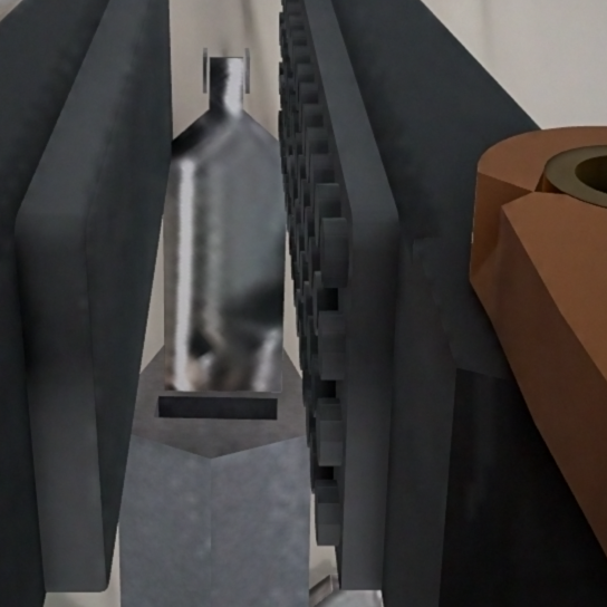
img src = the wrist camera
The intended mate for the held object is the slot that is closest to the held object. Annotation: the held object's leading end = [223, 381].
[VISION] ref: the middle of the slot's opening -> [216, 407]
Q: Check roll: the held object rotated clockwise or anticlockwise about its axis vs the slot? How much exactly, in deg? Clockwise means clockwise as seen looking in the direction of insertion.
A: anticlockwise, 3 degrees

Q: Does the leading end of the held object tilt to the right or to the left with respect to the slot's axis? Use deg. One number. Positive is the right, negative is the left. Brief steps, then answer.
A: Leading end at [223, 381]
30 mm back along its center line: [225, 103]
If it were straight, that would be at [223, 98]
The difference has a component of 2.5 px to the right
At about 10.26 px/mm, that's 2.5 / 10.26 = 0.2 mm
Its back end leans asin(0.2 / 30) = 0° that way
Answer: 0

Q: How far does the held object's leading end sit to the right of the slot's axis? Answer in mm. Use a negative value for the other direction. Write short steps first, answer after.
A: Leading end at [223, 381], slot at [216, 407]
Gap along the axis ≈ 2.8 mm
Pushed straight in, it lands at [223, 405]
Its miss has a component of 6.6 px to the right
Scale that way ≈ 9.51 px/mm
Offset = 6.6 / 9.51 = 0.7 mm
Answer: 0.7

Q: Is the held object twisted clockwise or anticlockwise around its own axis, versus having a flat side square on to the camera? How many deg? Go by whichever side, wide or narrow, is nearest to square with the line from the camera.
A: anticlockwise, 1 degree

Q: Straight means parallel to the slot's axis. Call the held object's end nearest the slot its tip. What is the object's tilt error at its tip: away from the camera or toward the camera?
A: The tip is off by 4° away from the camera.

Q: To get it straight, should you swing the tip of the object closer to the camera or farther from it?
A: closer

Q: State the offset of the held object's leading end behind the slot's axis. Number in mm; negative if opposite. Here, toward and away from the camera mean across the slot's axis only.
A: 0.5

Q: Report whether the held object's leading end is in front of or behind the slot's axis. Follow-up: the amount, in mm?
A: behind, 0.5 mm
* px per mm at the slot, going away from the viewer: 4.2
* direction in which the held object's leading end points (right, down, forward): [-0.01, 0.95, 0.31]
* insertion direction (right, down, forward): [0.00, 0.97, 0.24]
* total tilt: 4 degrees
